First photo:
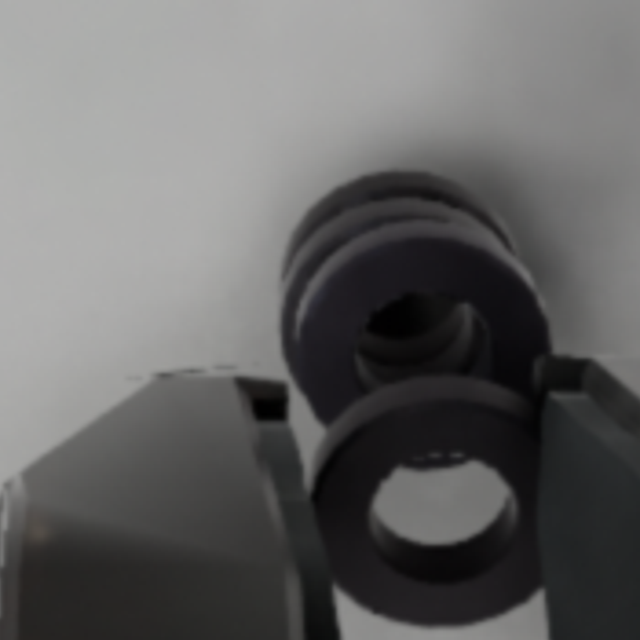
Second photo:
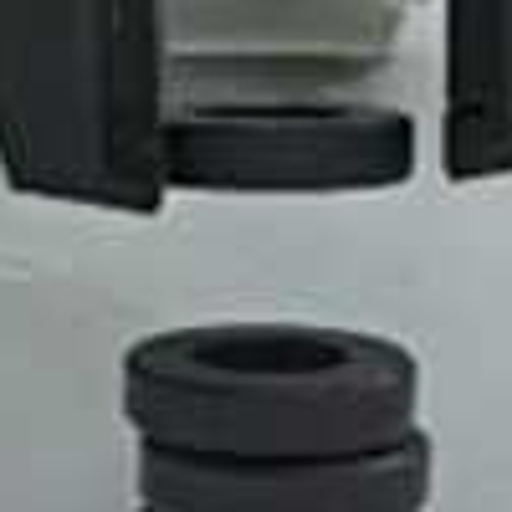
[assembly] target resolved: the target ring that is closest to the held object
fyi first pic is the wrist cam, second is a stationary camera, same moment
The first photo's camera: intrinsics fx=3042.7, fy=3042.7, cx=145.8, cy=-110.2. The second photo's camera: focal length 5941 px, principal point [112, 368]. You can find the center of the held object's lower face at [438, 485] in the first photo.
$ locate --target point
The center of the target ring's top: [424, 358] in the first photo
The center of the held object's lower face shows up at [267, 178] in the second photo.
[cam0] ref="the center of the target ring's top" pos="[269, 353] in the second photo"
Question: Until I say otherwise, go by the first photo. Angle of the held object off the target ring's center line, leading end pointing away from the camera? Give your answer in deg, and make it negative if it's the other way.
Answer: -5

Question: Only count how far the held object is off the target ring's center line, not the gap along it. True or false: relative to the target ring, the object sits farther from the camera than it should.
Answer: True

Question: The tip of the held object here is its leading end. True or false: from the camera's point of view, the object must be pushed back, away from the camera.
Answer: False
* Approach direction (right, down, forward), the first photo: [0.01, -0.29, 0.96]
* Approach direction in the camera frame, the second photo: [-0.01, 0.97, 0.23]
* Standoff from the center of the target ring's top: 5 mm
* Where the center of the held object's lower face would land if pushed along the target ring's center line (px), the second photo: [264, 336]
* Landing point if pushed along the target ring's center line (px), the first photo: [427, 419]

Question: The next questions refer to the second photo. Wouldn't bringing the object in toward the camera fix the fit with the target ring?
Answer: Yes

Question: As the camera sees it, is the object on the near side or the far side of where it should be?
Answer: the far side
